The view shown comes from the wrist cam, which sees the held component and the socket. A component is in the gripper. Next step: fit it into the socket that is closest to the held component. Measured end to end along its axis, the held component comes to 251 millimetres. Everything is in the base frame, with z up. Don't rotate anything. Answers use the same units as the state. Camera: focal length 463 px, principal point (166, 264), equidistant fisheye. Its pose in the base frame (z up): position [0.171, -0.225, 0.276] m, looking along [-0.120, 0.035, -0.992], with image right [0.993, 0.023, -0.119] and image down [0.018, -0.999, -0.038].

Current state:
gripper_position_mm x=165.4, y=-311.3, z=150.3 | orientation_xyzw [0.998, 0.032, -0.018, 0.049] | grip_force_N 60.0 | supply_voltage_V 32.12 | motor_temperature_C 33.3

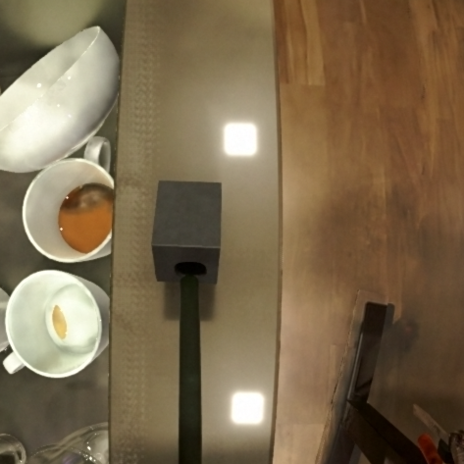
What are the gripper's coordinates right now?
x=165.4, y=-311.3, z=150.3

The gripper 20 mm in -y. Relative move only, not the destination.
x=0.0, y=-20.0, z=0.0

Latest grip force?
60.0 N
